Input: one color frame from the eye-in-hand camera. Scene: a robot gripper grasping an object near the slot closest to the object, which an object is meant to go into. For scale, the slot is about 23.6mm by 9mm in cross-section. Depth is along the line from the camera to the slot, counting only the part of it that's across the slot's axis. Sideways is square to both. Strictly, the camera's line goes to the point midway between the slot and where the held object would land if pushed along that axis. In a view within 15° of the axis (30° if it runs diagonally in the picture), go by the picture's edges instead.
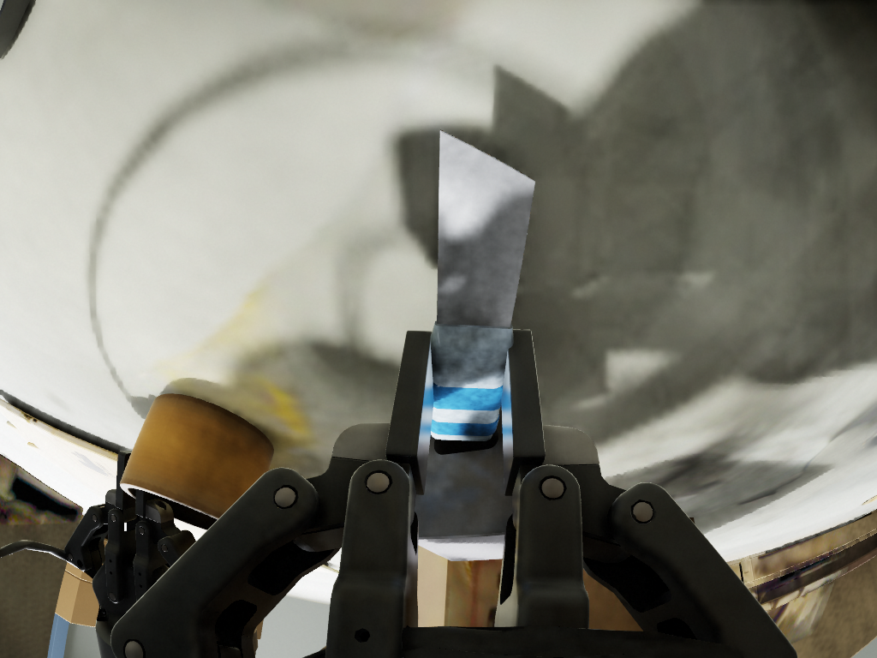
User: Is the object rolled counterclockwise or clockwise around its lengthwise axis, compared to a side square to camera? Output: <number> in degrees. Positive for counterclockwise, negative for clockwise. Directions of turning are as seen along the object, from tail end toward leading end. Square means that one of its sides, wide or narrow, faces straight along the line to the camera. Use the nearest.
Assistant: 5
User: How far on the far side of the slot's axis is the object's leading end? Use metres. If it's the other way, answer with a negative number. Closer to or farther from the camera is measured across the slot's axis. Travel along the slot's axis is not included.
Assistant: 0.000
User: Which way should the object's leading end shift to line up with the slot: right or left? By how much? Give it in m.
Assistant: 0.000 m
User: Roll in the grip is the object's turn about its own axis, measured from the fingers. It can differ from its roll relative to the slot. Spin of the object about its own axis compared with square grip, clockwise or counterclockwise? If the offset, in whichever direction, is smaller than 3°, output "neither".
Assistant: neither
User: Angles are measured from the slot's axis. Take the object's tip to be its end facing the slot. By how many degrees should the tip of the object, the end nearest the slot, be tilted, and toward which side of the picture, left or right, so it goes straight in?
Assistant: 19° to the right
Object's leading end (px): x=461, y=435
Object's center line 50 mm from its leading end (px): x=472, y=333
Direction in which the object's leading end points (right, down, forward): [-0.01, 0.71, 0.71]
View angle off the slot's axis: 31°
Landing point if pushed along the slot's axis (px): x=464, y=439
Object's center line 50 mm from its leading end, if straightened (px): x=400, y=346
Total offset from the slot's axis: 0.000 m
